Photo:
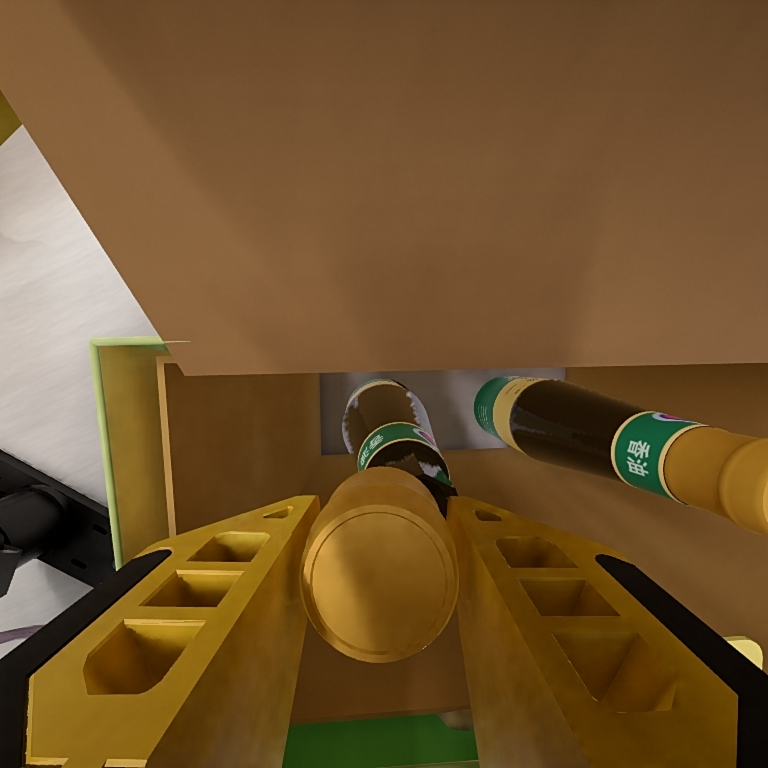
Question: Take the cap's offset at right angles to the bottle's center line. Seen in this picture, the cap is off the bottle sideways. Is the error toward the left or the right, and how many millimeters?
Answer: Toward the left, 11.2 mm
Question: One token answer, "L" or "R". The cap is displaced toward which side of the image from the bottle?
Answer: L
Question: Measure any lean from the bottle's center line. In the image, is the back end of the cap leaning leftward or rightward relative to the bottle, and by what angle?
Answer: Leftward, 3°
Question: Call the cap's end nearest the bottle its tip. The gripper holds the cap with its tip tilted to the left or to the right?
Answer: The tip is tilted to the right.
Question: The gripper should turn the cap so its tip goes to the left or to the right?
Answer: So the tip goes to the left.
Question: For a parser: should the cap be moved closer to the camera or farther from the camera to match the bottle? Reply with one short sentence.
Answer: It should be moved farther from the camera.
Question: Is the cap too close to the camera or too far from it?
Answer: Too close
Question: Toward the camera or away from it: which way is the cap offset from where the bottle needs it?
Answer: Toward
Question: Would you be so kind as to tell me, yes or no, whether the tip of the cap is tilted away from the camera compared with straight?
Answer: Yes
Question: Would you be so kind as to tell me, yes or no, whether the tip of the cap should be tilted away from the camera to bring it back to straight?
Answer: No
